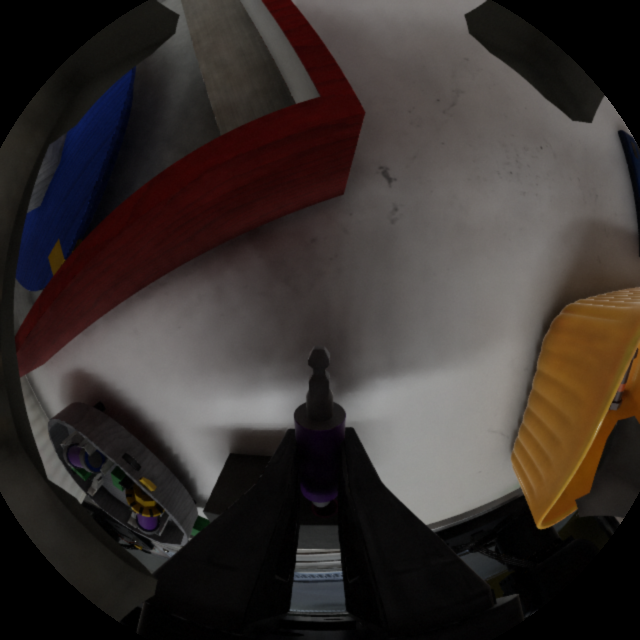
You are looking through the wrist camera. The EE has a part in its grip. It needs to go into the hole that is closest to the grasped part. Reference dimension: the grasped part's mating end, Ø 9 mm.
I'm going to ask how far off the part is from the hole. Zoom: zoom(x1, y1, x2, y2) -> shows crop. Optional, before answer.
zoom(280, 460, 380, 560)
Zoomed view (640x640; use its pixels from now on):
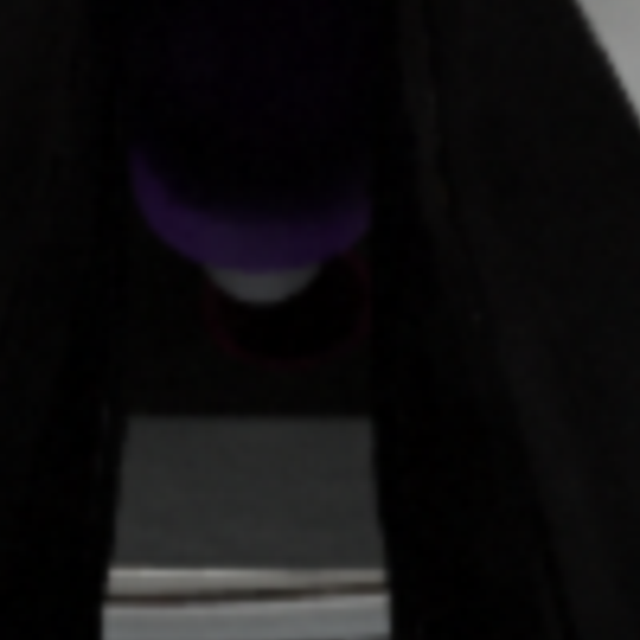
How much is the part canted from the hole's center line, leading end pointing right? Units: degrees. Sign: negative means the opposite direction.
-3
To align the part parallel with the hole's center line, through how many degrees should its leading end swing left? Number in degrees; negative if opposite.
-3
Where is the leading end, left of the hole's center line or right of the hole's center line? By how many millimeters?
left, 1.8 mm
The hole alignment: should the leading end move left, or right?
right
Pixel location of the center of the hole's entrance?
(290,299)
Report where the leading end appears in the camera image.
(262,272)
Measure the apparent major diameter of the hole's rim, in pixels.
152 px
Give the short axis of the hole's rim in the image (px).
117 px
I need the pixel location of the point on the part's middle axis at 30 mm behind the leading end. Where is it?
(259,35)
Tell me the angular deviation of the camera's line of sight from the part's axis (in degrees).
32 degrees
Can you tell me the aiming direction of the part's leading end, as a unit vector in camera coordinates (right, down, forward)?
[0.01, 0.96, 0.28]
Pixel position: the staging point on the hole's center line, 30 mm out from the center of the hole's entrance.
(264,72)
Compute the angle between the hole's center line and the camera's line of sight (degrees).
32 degrees
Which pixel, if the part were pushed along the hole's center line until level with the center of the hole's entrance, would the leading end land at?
(266,301)
